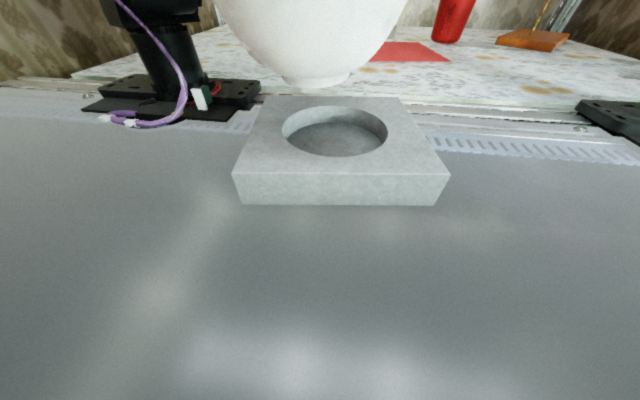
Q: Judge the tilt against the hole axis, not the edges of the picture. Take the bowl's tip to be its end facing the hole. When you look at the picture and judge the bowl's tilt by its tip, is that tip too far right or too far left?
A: The tip is too far right.

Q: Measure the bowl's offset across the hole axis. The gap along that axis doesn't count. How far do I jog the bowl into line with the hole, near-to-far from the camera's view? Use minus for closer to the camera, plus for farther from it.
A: -11.6 mm

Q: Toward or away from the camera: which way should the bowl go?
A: Toward the camera

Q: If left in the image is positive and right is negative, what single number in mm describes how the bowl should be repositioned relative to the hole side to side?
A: -16.1 mm

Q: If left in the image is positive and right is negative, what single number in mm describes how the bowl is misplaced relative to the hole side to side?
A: +16.1 mm

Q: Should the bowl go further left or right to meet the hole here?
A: right

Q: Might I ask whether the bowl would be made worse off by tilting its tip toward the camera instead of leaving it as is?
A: No

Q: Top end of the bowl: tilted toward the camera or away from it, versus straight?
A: Toward

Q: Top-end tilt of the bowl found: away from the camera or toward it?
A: The top end is tilted 5° toward the camera.
